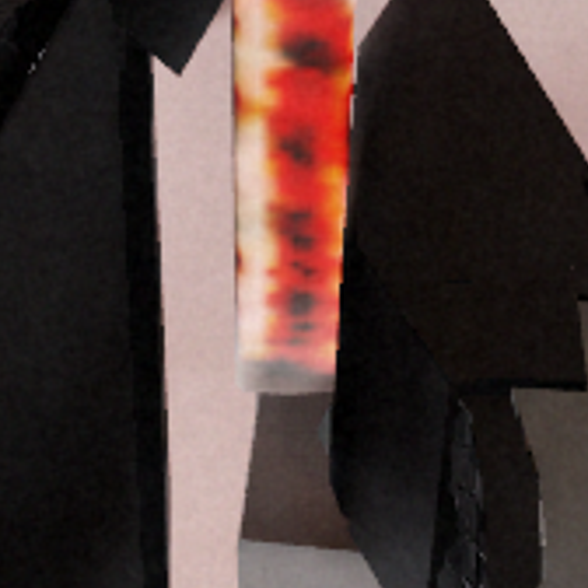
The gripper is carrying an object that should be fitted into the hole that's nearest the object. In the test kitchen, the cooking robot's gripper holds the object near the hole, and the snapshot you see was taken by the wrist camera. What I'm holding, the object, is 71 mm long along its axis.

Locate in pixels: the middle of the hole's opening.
(400, 433)
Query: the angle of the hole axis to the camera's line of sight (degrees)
31
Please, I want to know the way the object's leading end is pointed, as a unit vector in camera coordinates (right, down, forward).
[0.02, 0.70, 0.71]
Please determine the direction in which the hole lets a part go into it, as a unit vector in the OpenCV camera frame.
[0.03, 0.59, 0.81]
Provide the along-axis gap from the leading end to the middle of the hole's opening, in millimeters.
8
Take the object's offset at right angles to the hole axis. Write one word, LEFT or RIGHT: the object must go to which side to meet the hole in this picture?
RIGHT
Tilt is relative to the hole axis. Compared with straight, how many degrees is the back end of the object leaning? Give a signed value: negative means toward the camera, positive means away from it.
+8°
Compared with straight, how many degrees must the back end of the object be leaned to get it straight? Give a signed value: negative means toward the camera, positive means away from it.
-8°
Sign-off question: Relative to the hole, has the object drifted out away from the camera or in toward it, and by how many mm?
In toward the camera, 2 mm
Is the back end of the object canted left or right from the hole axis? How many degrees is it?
0°
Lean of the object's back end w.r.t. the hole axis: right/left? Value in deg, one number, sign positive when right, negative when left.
0
